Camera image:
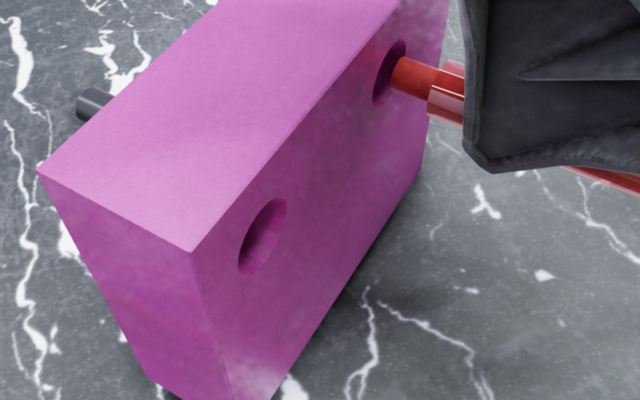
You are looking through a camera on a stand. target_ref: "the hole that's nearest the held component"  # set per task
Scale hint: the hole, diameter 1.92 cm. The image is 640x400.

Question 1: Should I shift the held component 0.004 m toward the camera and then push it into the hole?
Yes. It's already straight, so go ahead.
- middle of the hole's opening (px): (389, 74)
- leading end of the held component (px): (398, 72)
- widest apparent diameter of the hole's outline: 74 px
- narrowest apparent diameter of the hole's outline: 21 px
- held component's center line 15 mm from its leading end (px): (449, 91)
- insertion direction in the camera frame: [-0.86, -0.40, 0.31]
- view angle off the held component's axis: 72.4 degrees
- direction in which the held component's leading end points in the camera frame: [-0.86, -0.40, 0.33]
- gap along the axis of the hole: 0.001 m
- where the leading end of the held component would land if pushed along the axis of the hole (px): (394, 71)
